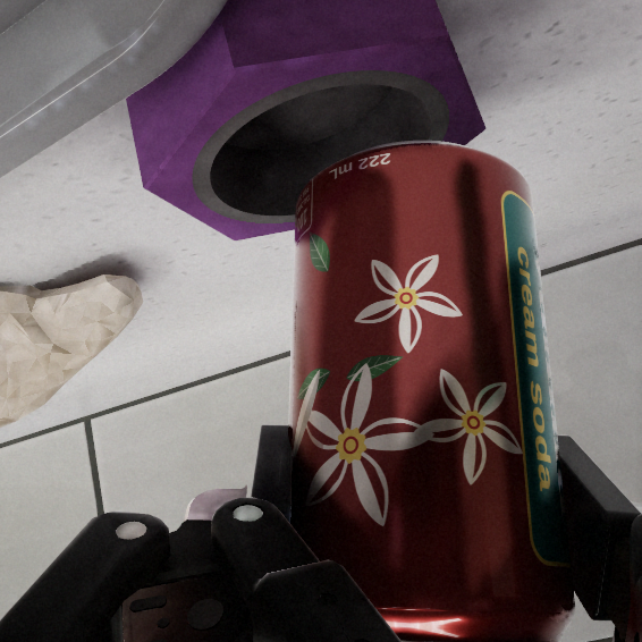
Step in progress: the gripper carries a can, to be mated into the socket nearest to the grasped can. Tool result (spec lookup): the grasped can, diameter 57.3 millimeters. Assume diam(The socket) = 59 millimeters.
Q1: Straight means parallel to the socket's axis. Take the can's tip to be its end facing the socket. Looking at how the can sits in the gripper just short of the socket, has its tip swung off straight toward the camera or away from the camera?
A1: Its tip has swung 6° away from the camera.
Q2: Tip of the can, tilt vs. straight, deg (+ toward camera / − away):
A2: -6°
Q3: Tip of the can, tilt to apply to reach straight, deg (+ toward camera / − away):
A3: 6°
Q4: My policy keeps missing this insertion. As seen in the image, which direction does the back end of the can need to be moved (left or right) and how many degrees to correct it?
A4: Right, 15 degrees
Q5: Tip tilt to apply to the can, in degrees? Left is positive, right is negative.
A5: +15°
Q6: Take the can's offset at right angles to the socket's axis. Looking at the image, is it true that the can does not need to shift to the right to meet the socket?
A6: Yes
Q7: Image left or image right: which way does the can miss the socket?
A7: Image right
